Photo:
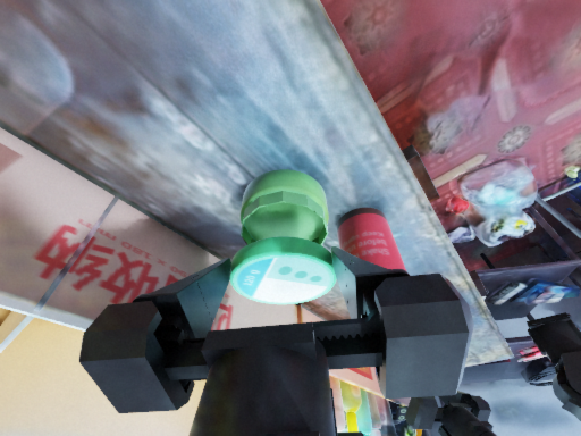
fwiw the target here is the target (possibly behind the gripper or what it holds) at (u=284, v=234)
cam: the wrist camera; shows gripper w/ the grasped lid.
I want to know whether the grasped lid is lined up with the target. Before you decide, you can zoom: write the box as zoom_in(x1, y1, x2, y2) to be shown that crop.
zoom_in(180, 150, 340, 310)
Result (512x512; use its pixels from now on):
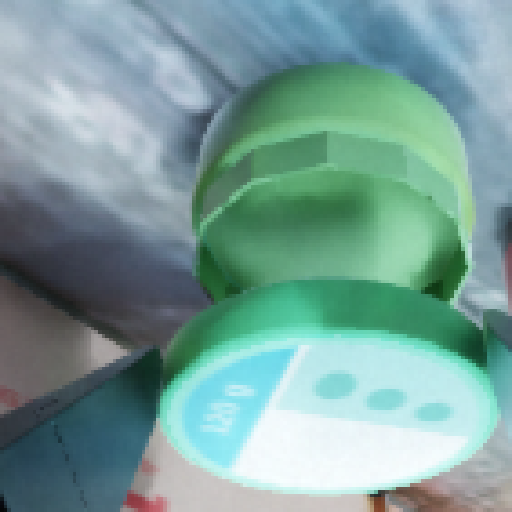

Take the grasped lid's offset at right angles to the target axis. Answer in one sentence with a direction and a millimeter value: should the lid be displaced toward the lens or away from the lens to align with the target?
It should be displaced 8 mm toward the lens.

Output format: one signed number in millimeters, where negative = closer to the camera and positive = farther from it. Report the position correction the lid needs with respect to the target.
-8

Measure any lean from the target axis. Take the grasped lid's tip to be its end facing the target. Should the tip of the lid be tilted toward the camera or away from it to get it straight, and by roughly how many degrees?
Away from the camera, 3°

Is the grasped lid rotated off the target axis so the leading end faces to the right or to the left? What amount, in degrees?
Left, 1°
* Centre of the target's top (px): (332, 270)
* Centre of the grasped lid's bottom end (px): (329, 372)
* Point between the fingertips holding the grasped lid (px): (323, 339)
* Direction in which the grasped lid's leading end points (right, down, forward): [-0.02, -0.74, 0.67]
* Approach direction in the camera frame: [-0.01, -0.71, 0.71]
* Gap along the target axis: 30 mm
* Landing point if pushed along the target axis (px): (330, 288)
